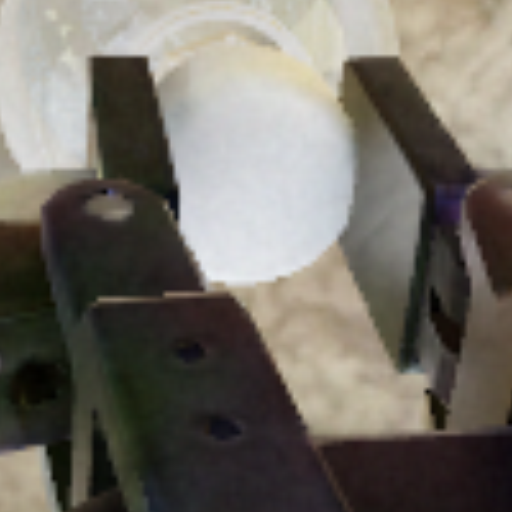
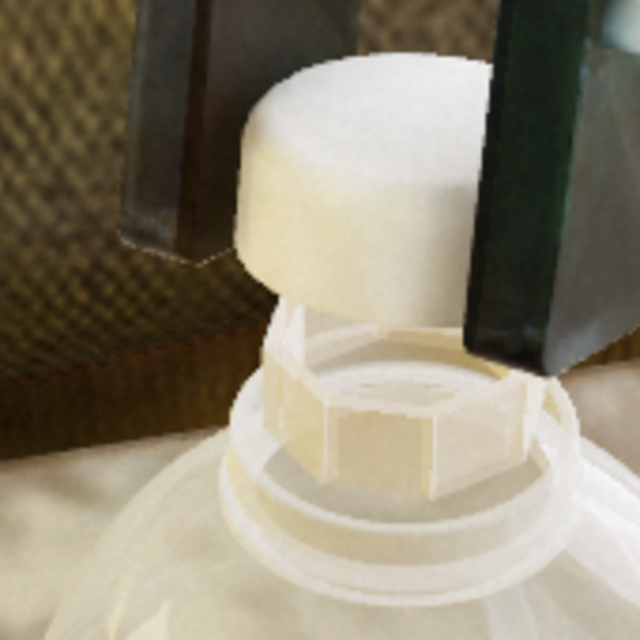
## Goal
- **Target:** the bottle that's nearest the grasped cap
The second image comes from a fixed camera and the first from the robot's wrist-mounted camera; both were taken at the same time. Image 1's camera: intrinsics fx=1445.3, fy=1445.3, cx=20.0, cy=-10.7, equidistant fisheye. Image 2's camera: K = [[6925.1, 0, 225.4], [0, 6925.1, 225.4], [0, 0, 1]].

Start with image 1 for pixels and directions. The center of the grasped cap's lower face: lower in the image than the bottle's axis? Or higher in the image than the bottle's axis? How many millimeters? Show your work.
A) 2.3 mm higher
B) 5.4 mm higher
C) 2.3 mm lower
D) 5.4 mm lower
Leading end at [237, 150], bottle at [227, 123]
Gap along the axis ≈ 5.8 mm
Pushed straight on, it lands at [233, 142]
Its miss has a component of 18.2 px toward the bottom of the picture
Scale that way ≈ 7.94 px/mm
Offset = 18.2 / 7.94 = 2.3 mm
Answer: C
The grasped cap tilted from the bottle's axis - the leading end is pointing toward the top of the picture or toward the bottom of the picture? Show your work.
Leading end at [237, 150]
10 mm back along its center line: [251, 182]
If it were straight, that would be at [246, 167]
The difference has a component of 15.8 px toward the bottom of the picture
At about 8.62 px/mm, that's 15.8 / 8.62 = 1.8 mm
Its back end leans asin(1.8 / 10) = 10° that way, so its leading end points toward the top of the picture
Answer: Up
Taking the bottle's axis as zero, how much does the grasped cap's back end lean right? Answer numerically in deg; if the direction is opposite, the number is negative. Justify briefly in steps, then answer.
Leading end at [237, 150]
10 mm back along its center line: [251, 182]
If it were straight, that would be at [246, 167]
The difference has a component of 5.4 px right
At about 8.73 px/mm, that's 5.4 / 8.73 = 0.6 mm
Its back end leans asin(0.6 / 10) = 3° that way, so its leading end points left
Answer: 3
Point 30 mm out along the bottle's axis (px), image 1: [254, 172]
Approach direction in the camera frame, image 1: [0.05, -0.08, 1.00]
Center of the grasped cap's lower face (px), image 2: [413, 250]
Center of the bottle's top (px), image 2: [404, 331]
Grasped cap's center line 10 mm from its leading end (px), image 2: [421, 129]
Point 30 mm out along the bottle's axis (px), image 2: [410, 1]
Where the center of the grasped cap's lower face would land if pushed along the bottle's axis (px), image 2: [412, 312]
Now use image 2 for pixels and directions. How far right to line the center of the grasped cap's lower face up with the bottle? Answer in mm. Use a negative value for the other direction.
-0.5
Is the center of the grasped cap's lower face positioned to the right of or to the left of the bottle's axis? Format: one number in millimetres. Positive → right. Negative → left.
0.5
